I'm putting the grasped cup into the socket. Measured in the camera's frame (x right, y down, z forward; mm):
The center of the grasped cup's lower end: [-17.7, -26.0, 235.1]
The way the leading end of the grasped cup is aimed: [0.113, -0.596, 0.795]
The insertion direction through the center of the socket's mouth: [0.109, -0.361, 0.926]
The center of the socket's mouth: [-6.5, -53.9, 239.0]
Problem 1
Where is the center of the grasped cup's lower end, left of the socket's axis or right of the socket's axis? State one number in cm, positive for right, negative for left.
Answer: -0.96
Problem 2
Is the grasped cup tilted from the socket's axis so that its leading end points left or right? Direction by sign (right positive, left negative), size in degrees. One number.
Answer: 0
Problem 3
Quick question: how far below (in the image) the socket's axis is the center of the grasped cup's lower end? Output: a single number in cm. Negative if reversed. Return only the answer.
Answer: 2.46
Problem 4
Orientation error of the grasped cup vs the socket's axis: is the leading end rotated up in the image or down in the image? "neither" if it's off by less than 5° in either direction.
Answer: Up
